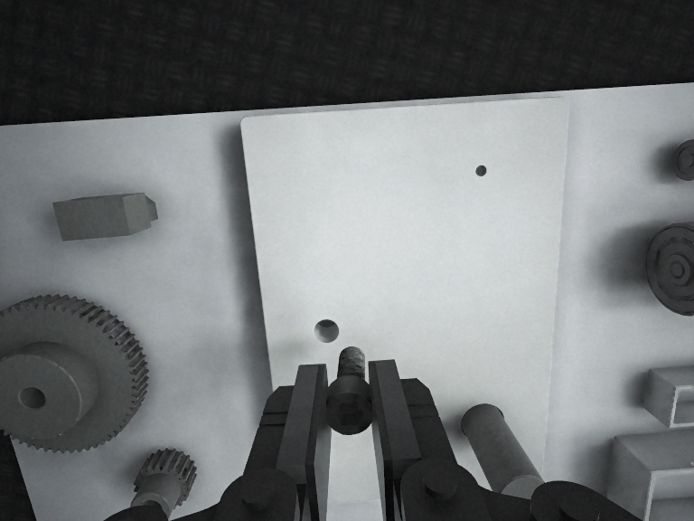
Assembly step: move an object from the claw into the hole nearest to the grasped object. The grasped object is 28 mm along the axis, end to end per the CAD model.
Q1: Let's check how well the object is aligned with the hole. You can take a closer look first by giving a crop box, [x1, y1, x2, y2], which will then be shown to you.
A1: [260, 280, 410, 430]
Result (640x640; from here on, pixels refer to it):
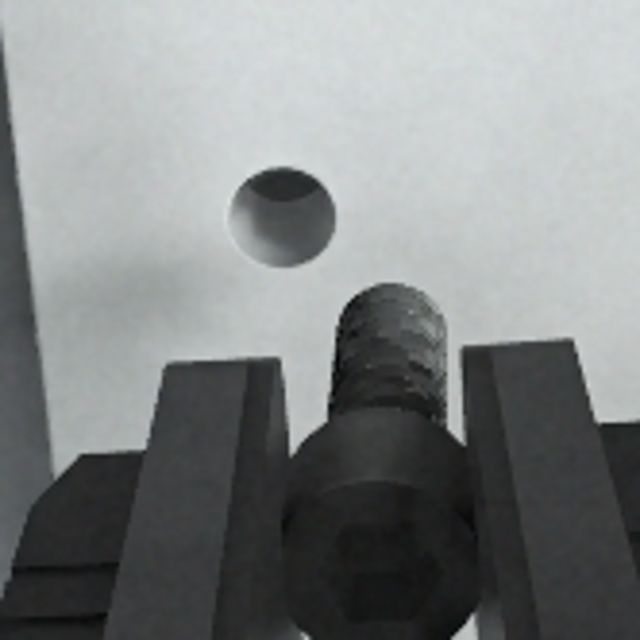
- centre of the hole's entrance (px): (281, 219)
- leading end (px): (391, 330)
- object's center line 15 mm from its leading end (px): (385, 447)
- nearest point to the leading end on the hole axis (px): (277, 339)
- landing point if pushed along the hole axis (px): (380, 211)

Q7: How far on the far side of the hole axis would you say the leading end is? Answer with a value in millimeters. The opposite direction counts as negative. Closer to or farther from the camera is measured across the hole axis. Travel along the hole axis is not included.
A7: -0.4

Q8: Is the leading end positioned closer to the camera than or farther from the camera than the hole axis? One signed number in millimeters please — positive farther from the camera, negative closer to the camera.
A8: -0.4

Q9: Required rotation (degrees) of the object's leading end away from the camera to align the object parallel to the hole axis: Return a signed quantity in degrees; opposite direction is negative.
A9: +1

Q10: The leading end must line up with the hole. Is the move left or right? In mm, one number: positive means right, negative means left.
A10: -8.3
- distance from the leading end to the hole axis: 8.3 mm
